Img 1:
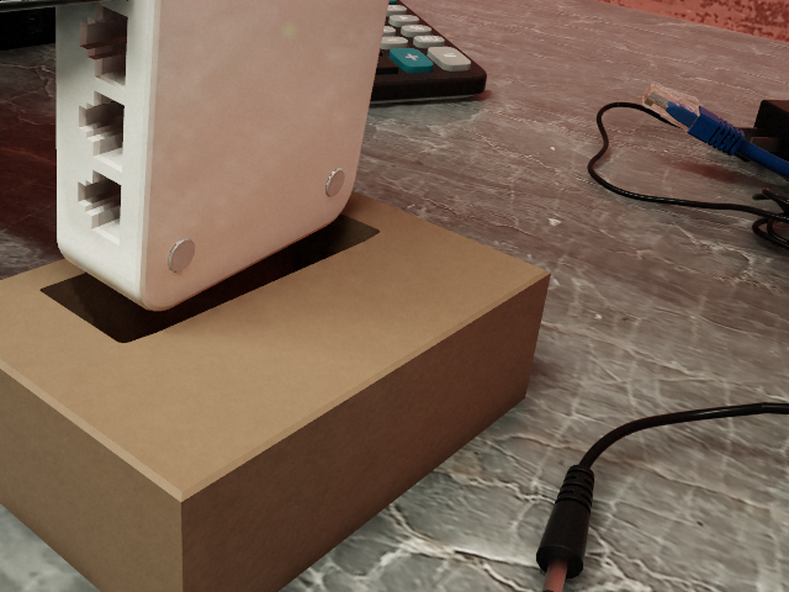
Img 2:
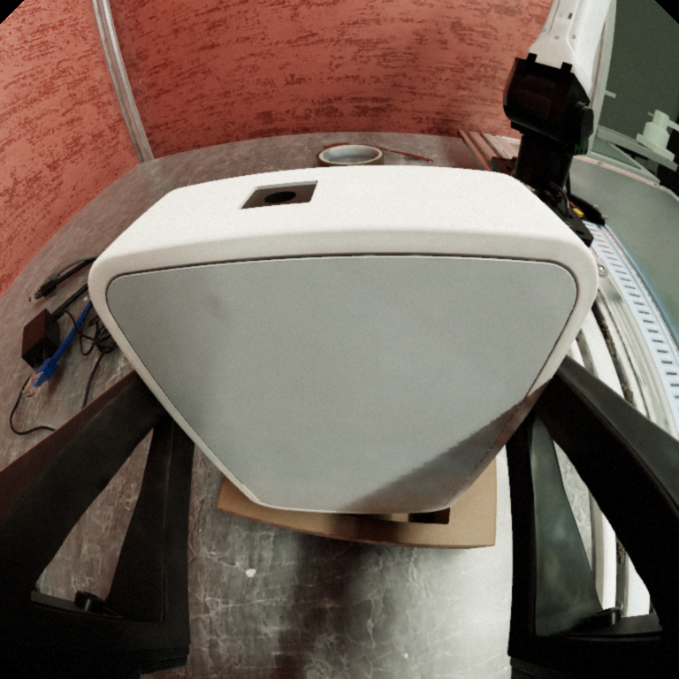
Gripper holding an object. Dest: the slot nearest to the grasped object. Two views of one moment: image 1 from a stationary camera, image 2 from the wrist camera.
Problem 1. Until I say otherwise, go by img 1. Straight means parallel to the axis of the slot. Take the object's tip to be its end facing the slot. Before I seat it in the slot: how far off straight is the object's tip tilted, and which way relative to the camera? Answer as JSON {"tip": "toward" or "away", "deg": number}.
{"tip": "away", "deg": 4}
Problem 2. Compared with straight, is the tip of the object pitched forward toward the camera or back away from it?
The tip is pitched back away from the camera.
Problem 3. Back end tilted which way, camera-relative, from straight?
Toward the camera.
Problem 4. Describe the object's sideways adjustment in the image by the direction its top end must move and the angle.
Left, 5°
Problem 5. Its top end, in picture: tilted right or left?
right
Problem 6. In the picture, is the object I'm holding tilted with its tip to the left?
Yes
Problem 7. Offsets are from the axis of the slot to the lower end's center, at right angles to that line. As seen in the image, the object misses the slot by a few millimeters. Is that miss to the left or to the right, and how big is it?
To the left, 1.9 mm
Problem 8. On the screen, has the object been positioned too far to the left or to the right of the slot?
It has been positioned too far to the left.
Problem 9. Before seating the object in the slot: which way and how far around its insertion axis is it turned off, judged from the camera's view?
counterclockwise 7°
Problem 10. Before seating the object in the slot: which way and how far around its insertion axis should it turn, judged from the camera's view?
clockwise 7°
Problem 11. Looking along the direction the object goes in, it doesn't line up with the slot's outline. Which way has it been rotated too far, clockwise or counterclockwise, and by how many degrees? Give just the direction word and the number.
counterclockwise 7
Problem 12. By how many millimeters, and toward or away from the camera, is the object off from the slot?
1.9 mm away from the camera.
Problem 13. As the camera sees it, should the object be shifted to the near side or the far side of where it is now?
the near side
